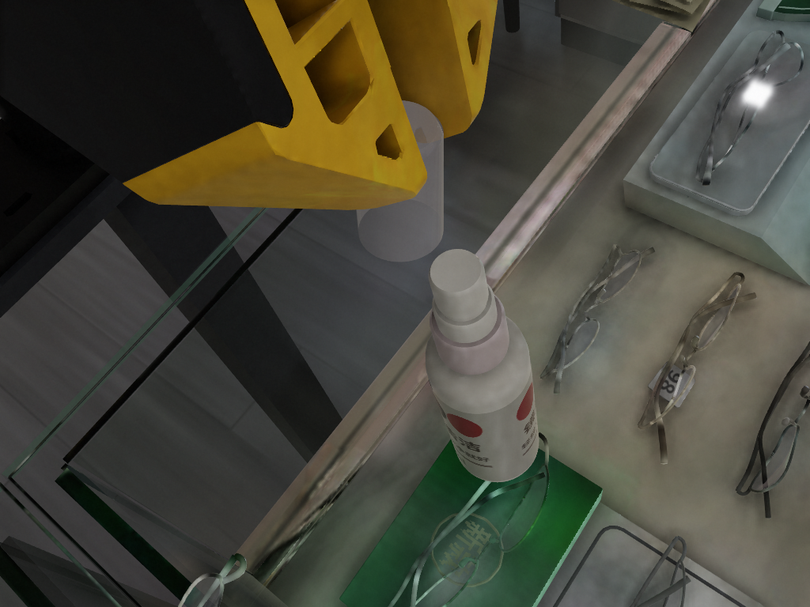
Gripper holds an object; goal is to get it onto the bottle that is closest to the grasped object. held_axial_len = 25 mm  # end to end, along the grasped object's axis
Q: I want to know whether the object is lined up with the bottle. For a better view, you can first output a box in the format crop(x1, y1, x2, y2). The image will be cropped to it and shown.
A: crop(310, 140, 560, 390)
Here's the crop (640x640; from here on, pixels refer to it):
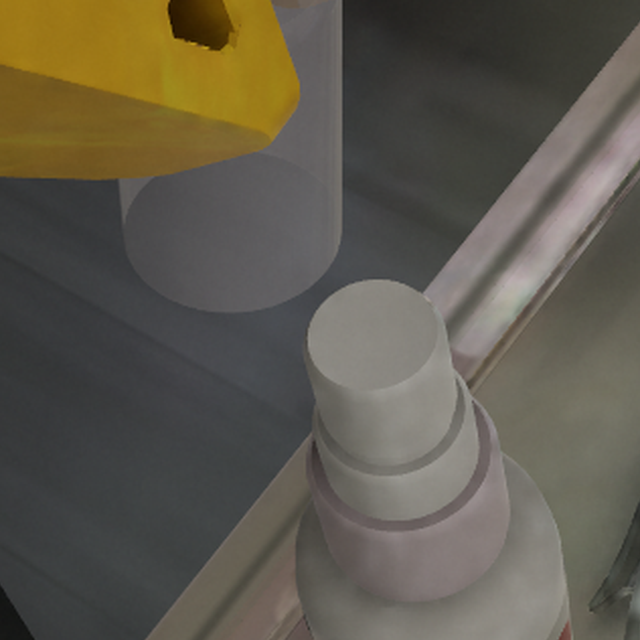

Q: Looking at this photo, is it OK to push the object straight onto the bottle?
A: No. Tilt the object's rear end 9° left and 4° toward the camera, pivoting on its bottom. Move the object 9 mm right and 5 mm away from the camera. Then slide it straight on.

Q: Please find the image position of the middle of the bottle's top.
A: (372, 333)

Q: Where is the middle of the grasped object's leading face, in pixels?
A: (232, 229)

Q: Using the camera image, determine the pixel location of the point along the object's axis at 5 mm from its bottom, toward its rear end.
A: (230, 182)

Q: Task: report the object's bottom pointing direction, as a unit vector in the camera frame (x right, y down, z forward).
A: [0.03, 0.60, 0.80]

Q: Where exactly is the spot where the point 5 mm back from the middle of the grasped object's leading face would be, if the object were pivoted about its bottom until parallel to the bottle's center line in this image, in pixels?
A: (220, 188)

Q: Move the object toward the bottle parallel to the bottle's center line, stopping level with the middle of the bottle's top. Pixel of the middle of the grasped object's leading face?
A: (285, 406)
